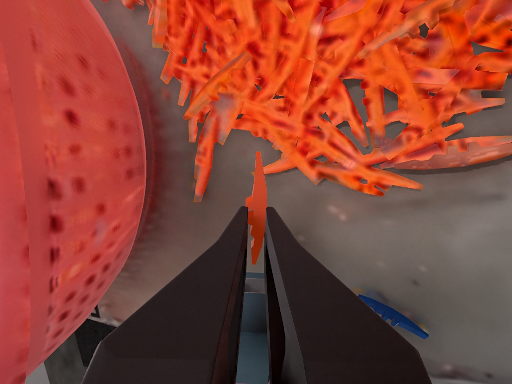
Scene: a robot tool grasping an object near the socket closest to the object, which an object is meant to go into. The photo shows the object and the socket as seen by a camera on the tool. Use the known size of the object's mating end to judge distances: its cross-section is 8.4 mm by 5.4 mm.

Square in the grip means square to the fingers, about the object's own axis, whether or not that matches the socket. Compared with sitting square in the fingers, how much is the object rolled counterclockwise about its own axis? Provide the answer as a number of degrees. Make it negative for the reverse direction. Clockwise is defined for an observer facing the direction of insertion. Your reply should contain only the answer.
+0.6
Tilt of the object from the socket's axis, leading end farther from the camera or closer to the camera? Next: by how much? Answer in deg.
Closer, 9.1°
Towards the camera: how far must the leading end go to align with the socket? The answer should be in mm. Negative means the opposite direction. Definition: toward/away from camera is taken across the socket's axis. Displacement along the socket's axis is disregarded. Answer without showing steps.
-2
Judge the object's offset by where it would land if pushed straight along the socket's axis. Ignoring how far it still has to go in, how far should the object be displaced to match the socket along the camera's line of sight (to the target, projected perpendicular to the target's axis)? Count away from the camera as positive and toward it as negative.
+2 mm
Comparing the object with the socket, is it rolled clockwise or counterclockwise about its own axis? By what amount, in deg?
Counterclockwise, 1.7°
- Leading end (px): (253, 260)
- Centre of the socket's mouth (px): (253, 285)
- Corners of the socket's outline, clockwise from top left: (242, 278), (264, 279), (264, 293), (241, 291)
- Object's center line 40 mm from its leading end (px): (259, 174)
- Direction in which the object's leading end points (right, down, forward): [-0.06, 0.91, 0.40]
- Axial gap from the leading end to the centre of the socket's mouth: 19 mm
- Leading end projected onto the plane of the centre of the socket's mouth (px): (252, 288)
